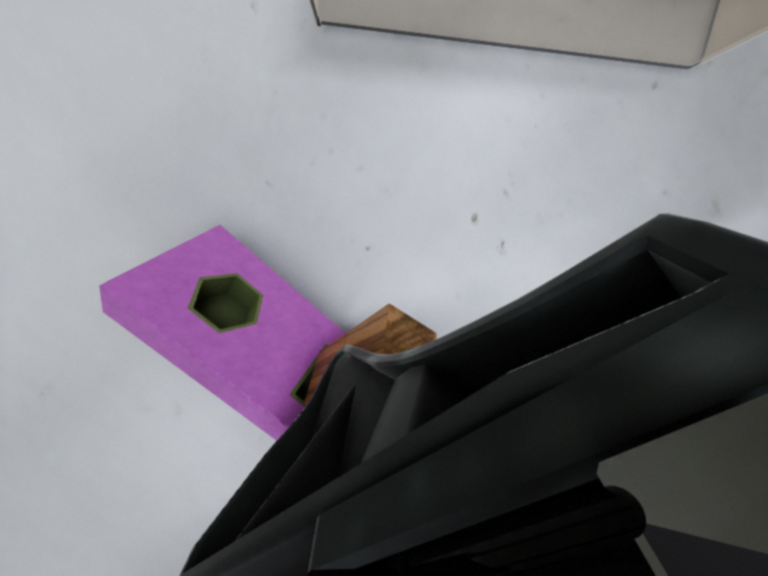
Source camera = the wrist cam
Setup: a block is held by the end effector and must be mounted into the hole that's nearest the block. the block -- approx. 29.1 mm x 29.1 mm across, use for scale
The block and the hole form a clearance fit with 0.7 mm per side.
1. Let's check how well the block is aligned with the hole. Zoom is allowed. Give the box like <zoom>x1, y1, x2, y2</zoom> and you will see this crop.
<zoom>260, 280, 440, 460</zoom>
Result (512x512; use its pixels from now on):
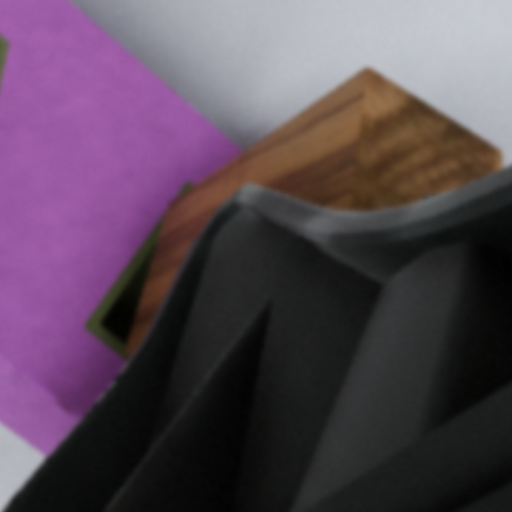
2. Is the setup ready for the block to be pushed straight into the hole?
Not yet. Swing the block's rear end 4° closer to the camera, pivoting on its leading end. Roll it 17° clockwise, as seen from its rear end. Then push it straight in.
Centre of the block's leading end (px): [214, 302]
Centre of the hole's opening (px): [211, 304]
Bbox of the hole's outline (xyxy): [99, 193, 304, 430]
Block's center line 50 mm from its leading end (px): [395, 211]
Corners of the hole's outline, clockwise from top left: [190, 193], [304, 288], [234, 430], [99, 323]
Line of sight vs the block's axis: 35°
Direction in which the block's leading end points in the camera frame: [-0.64, 0.48, 0.60]
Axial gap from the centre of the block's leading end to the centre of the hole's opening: 1 mm
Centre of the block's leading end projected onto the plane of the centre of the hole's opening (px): [211, 304]
